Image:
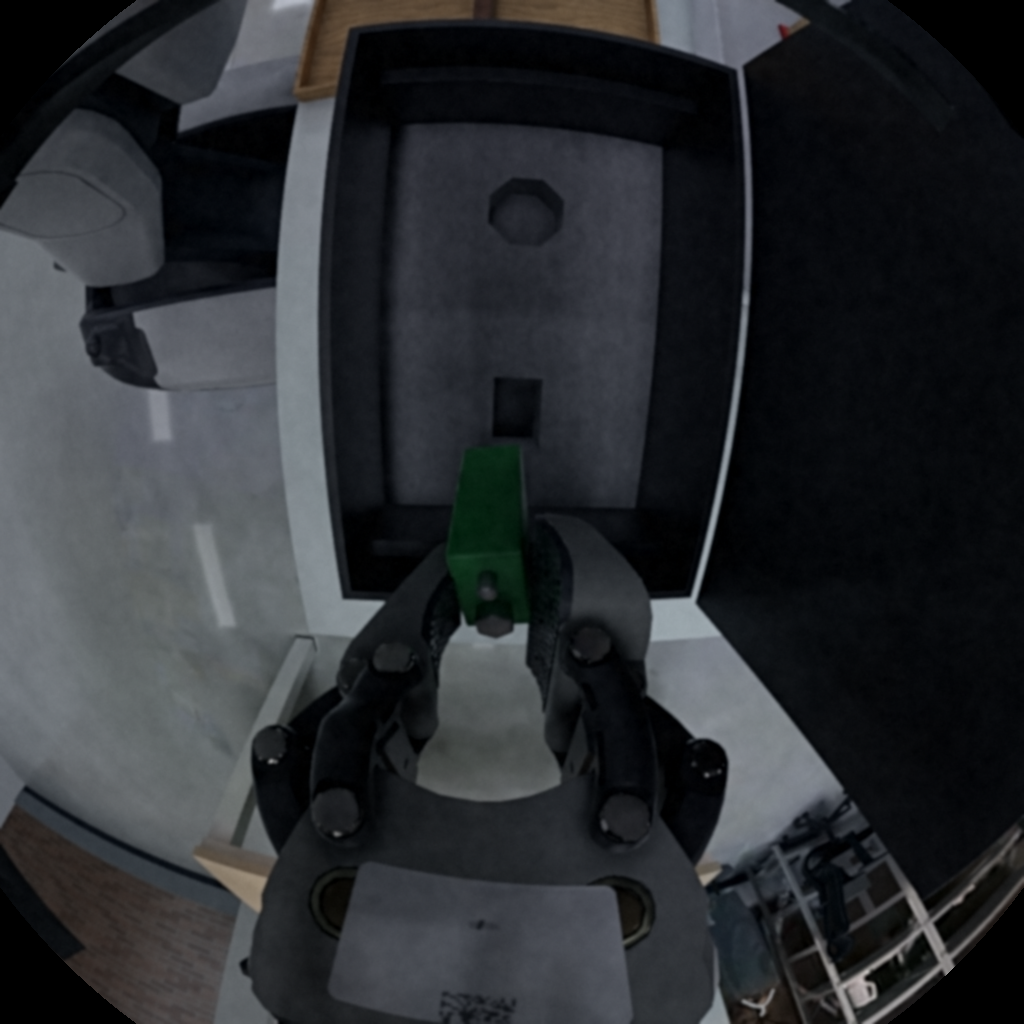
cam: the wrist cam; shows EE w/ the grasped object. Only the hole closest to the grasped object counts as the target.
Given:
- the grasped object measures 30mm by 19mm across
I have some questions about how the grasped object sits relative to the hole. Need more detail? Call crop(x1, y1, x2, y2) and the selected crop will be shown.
crop(290, 310, 650, 670)
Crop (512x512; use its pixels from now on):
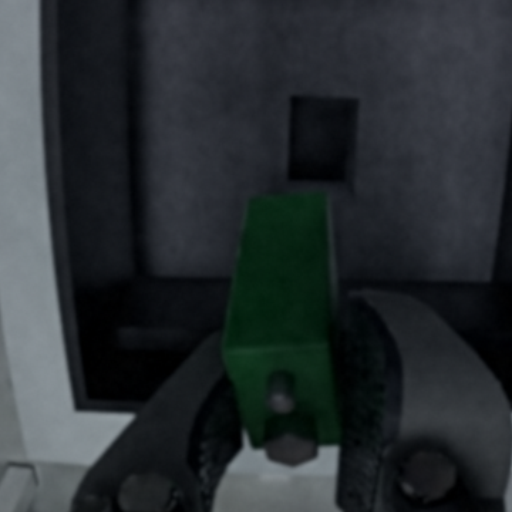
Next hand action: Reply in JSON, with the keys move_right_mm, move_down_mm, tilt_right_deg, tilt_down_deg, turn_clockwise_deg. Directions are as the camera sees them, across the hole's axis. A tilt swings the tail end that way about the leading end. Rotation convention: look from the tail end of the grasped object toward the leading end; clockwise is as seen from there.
{"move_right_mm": 10.3, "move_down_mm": -15.8, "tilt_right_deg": 4, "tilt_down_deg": -17, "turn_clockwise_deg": 9}
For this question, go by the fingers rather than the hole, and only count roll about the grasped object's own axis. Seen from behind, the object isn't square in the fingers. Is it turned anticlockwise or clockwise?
anticlockwise
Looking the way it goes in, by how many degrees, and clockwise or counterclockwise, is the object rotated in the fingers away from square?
It's rotated 7° counterclockwise away from square.
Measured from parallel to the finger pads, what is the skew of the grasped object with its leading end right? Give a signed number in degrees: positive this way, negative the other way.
0
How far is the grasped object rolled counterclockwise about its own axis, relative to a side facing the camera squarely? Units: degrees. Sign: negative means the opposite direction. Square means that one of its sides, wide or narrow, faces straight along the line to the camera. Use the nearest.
9
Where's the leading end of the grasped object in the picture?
(294, 244)
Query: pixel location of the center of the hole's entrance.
(322, 148)
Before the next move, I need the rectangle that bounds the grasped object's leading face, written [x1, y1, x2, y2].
[246, 188, 338, 294]
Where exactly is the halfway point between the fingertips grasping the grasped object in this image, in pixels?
(293, 341)
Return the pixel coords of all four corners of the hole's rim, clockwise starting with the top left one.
(289, 94), (359, 97), (353, 199), (286, 198)
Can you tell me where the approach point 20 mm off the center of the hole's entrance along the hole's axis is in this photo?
(328, 160)
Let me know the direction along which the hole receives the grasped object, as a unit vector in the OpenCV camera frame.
[-0.07, -0.38, 0.92]
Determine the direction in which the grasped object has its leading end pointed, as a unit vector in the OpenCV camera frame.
[0.00, -0.64, 0.77]
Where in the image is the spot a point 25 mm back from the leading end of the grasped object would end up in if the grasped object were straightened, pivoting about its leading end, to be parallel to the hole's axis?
(298, 283)
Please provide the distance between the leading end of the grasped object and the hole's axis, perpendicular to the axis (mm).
18.8 mm
